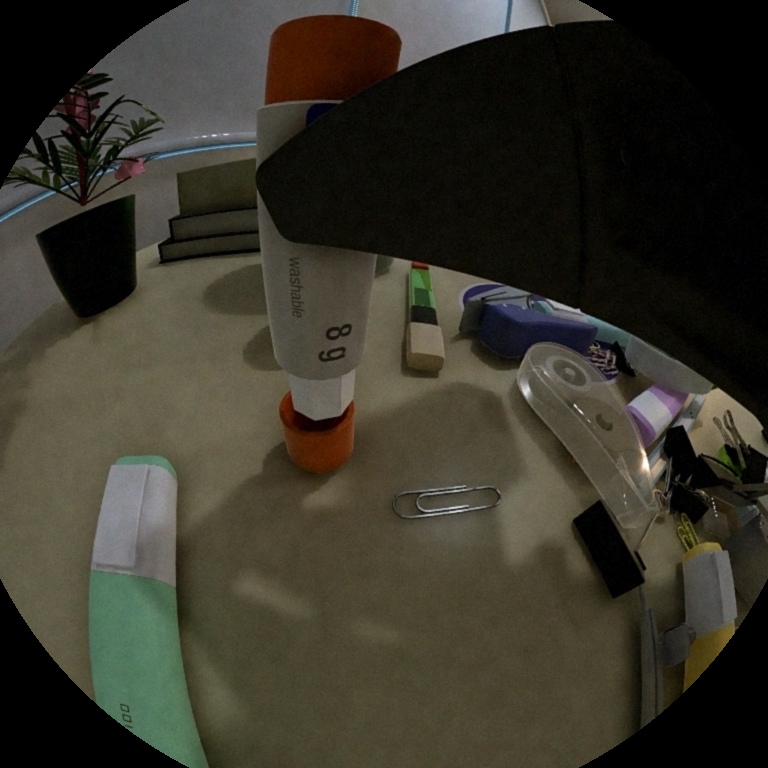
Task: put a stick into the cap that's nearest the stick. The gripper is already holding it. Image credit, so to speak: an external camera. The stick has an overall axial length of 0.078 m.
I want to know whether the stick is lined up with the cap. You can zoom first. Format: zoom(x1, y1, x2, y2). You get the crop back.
zoom(180, 130, 520, 470)
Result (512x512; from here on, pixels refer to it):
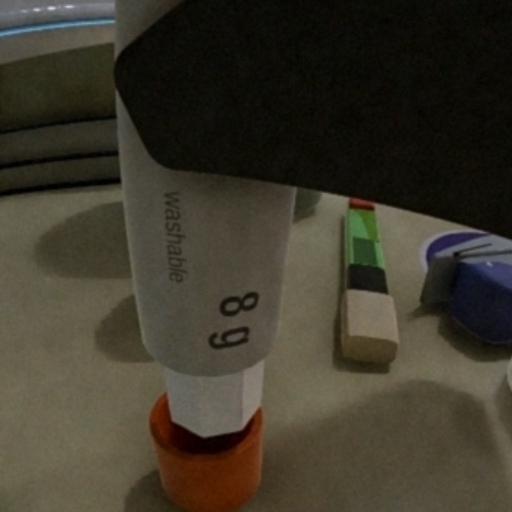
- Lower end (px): [213, 398]
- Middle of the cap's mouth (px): [205, 416]
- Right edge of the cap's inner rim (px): [254, 413]
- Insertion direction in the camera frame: [-0.10, 0.74, 0.66]
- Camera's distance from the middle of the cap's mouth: 8.4 cm
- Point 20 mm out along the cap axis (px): [200, 327]
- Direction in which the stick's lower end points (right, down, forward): [-0.13, 0.66, 0.74]
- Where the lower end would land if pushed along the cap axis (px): [214, 420]
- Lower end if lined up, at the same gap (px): [204, 394]
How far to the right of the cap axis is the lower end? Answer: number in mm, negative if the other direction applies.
1.5
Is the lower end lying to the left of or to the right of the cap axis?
Right
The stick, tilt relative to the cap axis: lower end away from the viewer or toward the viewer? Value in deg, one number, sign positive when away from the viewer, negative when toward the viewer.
6
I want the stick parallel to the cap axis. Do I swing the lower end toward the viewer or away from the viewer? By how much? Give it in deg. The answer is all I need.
6° toward
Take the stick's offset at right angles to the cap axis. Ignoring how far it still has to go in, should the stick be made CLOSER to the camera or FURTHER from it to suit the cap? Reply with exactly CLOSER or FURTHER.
FURTHER
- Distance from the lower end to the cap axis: 1.9 mm
